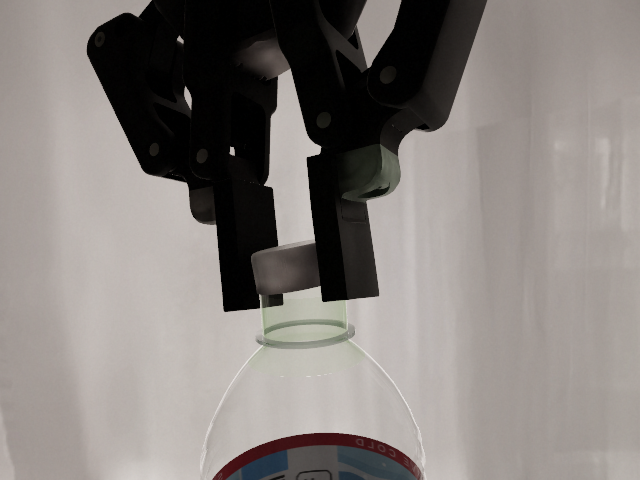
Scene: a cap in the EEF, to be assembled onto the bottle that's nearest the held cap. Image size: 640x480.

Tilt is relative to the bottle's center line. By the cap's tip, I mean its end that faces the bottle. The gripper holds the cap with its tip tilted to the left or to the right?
The tip is tilted to the right.
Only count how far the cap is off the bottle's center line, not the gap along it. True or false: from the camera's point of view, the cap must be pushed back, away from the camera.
False
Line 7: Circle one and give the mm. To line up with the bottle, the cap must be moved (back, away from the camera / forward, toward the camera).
Forward, toward the camera, 5 mm
